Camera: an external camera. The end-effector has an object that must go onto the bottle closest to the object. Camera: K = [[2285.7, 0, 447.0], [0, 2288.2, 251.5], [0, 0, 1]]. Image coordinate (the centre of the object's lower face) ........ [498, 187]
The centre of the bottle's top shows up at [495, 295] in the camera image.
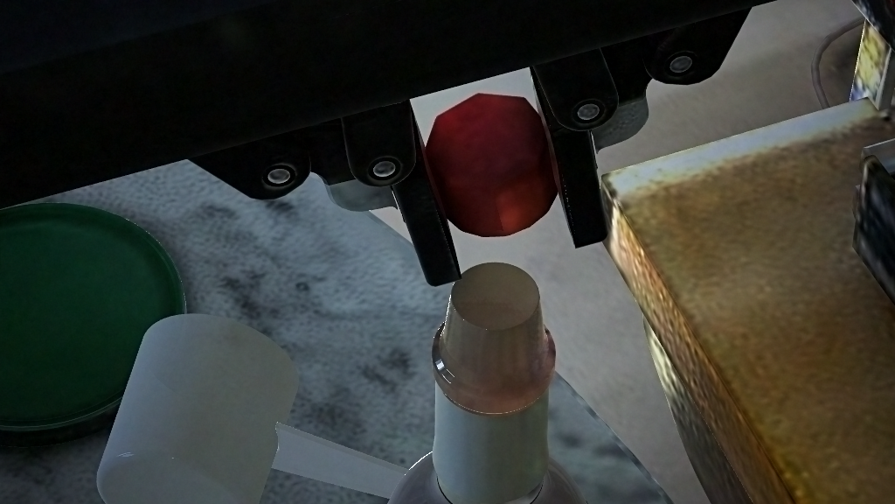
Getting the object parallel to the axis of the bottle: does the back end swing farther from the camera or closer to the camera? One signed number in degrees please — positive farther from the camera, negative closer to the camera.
4
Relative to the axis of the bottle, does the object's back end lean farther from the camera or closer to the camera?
Closer
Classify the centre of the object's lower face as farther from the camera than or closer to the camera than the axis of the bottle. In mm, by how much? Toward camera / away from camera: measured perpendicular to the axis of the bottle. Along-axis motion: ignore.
Farther, 7.1 mm
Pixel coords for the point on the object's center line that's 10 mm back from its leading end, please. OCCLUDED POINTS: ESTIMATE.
[490, 155]
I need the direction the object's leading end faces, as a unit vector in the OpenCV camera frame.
[0.18, 0.59, 0.79]
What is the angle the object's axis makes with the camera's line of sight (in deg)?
39°
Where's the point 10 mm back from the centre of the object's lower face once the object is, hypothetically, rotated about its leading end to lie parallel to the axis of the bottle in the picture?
[499, 152]
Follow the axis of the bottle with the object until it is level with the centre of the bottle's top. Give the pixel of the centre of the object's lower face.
[495, 268]
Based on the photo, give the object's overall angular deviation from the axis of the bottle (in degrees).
12°
